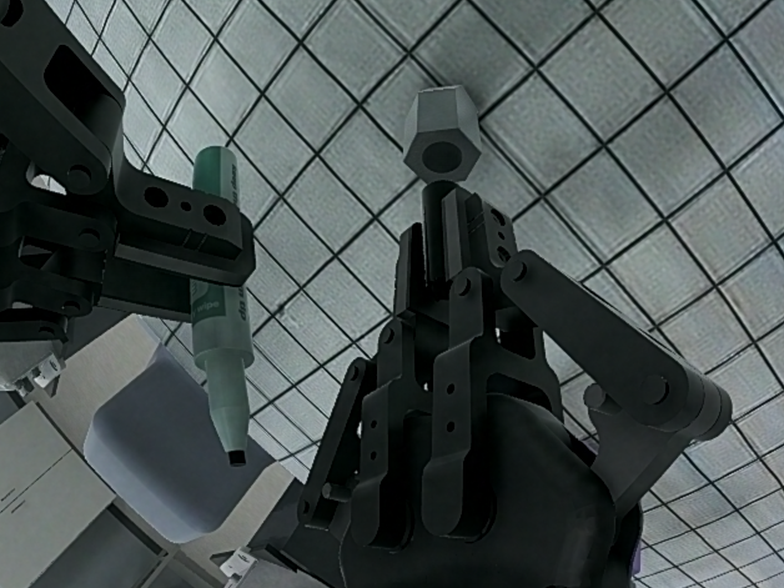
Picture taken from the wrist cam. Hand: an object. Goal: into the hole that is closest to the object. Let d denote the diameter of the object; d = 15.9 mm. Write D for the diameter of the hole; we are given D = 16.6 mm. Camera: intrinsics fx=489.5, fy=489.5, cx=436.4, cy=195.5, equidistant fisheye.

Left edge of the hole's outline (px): (421, 158)
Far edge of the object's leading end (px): (442, 210)

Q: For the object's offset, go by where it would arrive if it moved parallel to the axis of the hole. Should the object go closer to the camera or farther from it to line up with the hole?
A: Farther
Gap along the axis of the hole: 25 mm
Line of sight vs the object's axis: 44°

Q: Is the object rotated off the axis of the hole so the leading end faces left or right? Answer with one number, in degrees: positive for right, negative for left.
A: -1
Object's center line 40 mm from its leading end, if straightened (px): (445, 283)

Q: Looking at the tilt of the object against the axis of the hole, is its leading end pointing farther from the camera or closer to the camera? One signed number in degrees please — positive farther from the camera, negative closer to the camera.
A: -1
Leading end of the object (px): (442, 195)
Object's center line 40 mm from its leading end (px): (448, 284)
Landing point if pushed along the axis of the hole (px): (440, 153)
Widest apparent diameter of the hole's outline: 41 px
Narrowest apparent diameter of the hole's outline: 32 px
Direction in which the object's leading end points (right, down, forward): [-0.04, -0.69, 0.72]
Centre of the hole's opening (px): (442, 157)
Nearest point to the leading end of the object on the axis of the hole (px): (443, 199)
